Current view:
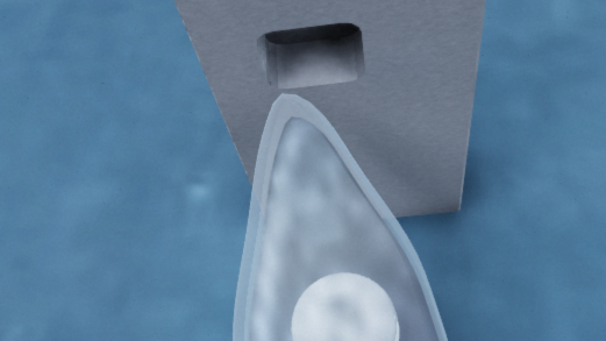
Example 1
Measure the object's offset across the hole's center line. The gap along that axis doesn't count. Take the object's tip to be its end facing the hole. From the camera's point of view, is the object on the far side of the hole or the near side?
The far side
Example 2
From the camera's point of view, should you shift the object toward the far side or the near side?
The near side
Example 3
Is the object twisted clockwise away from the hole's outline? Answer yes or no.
No
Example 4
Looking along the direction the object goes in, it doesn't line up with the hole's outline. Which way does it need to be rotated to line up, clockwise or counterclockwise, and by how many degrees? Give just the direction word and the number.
clockwise 4
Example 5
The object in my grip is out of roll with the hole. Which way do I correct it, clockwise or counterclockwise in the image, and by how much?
Clockwise, by 4°.
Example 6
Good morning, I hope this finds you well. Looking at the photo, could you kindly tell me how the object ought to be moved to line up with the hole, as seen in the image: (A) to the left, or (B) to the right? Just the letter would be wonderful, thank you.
B
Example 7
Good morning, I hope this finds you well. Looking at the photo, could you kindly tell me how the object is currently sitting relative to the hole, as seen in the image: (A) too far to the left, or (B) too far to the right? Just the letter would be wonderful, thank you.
A
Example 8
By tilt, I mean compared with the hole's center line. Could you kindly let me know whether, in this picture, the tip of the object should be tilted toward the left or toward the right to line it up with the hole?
The tip should be tilted toward the right.
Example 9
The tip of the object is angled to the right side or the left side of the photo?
It is angled to the left side.
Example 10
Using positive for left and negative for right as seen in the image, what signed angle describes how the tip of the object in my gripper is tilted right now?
7°
